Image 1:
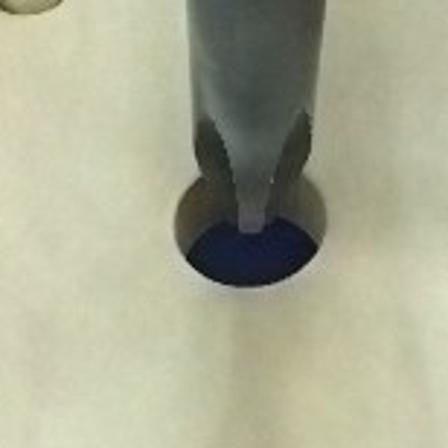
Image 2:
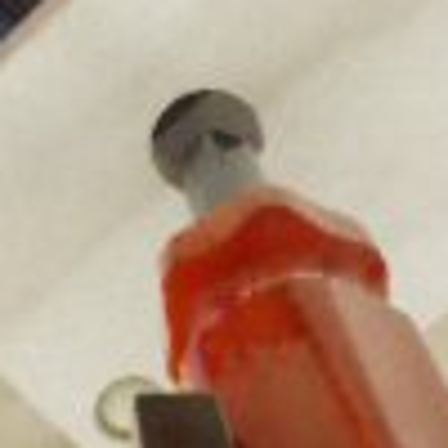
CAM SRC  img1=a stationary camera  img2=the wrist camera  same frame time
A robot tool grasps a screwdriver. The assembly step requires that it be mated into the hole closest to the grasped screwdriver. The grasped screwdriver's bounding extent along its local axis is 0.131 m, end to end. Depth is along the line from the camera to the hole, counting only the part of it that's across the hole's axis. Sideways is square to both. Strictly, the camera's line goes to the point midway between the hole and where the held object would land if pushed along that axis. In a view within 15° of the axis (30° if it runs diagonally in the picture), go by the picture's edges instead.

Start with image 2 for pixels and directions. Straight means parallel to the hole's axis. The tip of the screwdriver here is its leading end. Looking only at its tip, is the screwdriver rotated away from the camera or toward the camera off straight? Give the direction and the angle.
Away from the camera, 3.0°
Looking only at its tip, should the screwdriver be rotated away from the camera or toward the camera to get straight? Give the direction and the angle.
Toward the camera, 3.0°
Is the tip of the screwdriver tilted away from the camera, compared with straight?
Yes
